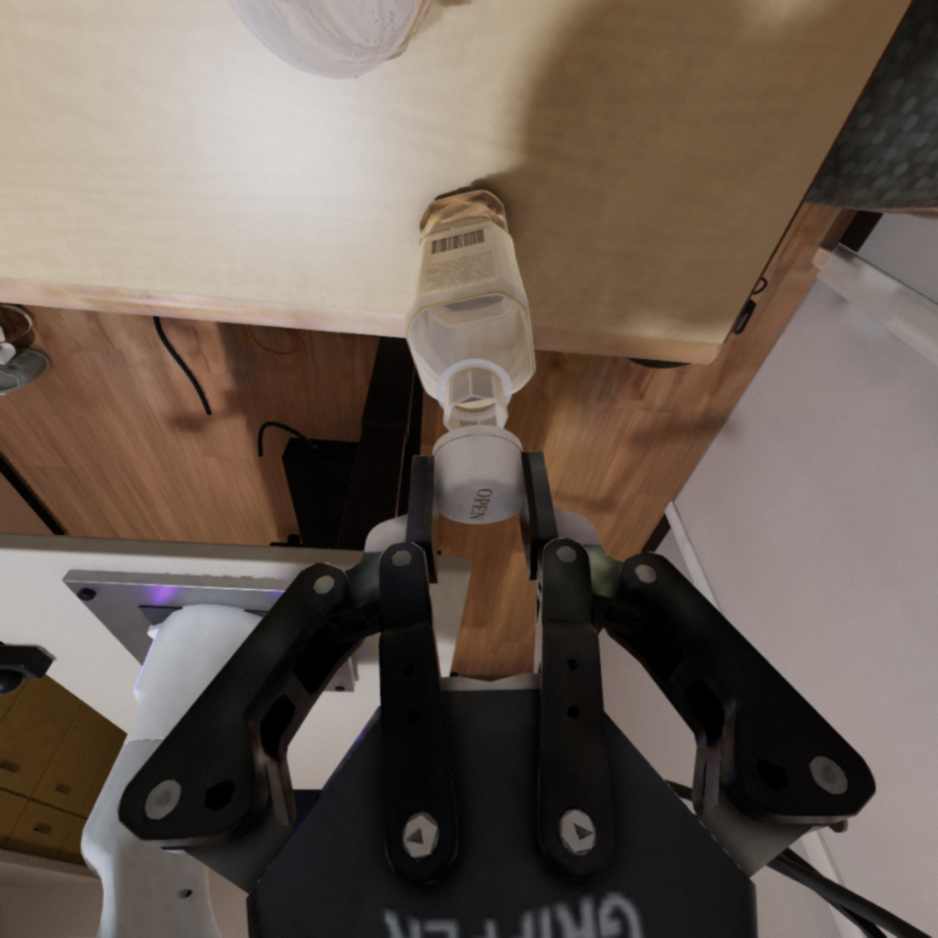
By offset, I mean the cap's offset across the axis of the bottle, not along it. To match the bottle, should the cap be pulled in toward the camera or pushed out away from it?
Pushed out
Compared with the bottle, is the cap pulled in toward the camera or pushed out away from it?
Pulled in
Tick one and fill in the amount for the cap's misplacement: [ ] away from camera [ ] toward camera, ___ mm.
Toward camera, 7.0 mm
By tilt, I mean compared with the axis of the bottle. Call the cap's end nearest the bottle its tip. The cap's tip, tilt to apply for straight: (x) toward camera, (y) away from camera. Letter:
y
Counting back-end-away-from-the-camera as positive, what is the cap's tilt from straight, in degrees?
11 degrees
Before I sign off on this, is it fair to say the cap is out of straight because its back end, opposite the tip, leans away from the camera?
Yes
